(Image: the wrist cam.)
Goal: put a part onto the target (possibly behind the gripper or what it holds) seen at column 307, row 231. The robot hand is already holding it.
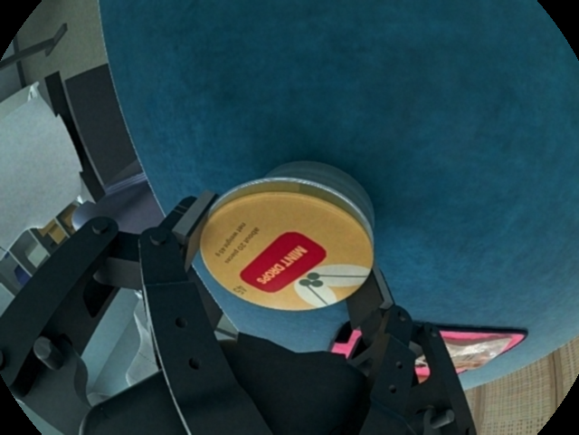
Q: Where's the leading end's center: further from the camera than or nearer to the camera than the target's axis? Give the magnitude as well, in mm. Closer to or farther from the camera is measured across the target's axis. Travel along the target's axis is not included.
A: 10.2 mm nearer
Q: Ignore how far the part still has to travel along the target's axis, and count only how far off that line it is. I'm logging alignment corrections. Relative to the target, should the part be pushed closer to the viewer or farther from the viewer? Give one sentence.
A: It should be pushed farther from the viewer.
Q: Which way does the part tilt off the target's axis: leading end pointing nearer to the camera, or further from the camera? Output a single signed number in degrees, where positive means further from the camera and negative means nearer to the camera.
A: 8
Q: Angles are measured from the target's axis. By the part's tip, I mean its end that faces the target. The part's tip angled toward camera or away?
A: away
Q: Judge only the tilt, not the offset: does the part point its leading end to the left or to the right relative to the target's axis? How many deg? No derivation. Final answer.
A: 12 degrees left
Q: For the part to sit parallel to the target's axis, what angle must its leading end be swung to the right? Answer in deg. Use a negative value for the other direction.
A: 12
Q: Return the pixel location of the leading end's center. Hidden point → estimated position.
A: [286, 253]
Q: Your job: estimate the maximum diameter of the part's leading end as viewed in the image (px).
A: 171
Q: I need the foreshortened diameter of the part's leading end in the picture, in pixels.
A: 121
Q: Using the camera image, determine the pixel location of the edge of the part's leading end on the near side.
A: [309, 179]
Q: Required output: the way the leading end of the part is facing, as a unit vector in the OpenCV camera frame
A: [0.08, -0.62, 0.78]
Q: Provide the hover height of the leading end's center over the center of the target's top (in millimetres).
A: 26.8
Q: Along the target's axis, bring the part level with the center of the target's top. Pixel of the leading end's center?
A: [302, 215]
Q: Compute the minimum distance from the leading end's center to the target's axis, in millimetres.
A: 11.6
